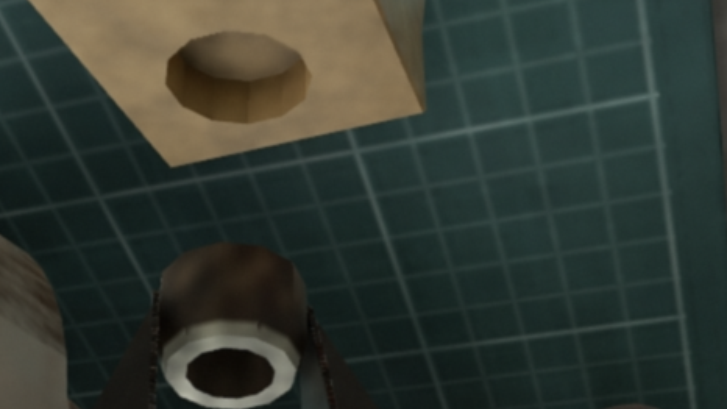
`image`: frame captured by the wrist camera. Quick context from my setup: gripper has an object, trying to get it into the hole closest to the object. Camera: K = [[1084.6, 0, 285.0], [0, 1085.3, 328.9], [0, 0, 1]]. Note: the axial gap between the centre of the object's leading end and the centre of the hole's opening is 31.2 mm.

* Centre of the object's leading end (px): [232, 290]
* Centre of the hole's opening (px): [238, 80]
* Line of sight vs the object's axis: 51 degrees
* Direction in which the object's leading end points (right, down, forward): [-0.01, -0.80, 0.60]
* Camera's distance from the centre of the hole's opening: 15.4 cm
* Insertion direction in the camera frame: [0.01, -0.91, 0.42]
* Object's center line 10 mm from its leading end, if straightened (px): [230, 362]
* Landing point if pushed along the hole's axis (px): [238, 93]
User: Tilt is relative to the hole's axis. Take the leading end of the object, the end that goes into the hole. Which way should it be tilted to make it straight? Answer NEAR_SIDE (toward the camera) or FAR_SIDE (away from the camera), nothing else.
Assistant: NEAR_SIDE
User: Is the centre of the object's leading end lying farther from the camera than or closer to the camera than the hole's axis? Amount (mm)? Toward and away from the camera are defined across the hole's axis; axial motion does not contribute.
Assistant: Farther, 2.9 mm
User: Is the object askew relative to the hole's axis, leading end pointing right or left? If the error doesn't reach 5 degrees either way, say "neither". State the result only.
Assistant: neither
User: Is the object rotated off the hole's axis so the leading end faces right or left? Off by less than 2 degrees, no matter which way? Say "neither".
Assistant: neither
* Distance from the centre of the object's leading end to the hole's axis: 2.9 mm
